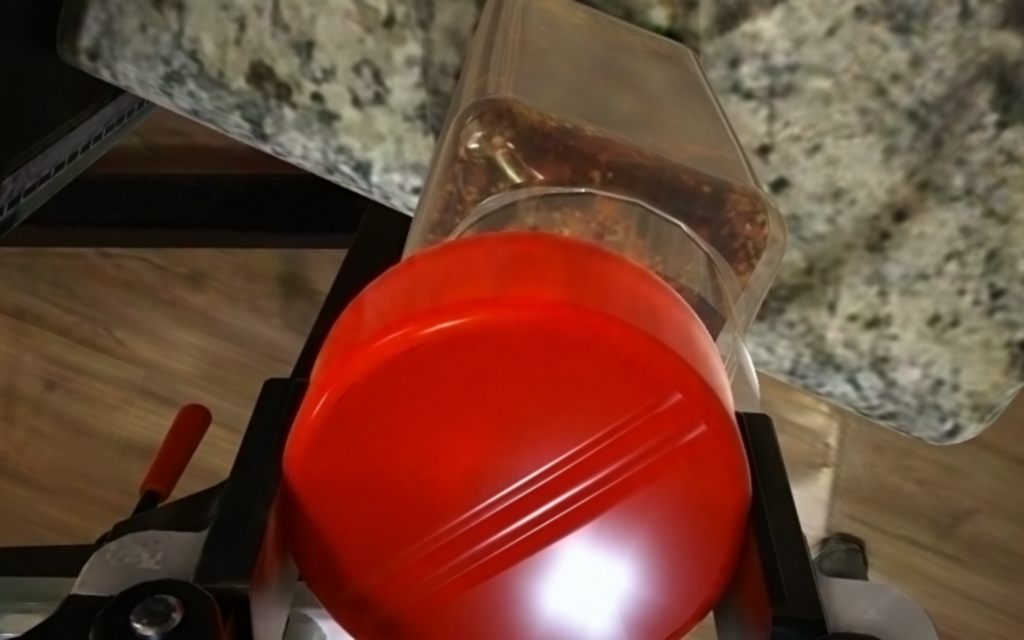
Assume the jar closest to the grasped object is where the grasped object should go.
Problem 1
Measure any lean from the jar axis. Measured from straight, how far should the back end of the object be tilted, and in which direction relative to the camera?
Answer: 3°, away from the camera
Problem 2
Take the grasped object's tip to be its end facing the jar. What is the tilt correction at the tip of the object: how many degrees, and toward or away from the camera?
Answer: 3° toward the camera
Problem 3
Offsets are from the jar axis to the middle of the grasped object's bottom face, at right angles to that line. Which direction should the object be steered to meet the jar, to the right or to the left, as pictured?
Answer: It should be steered to the right.
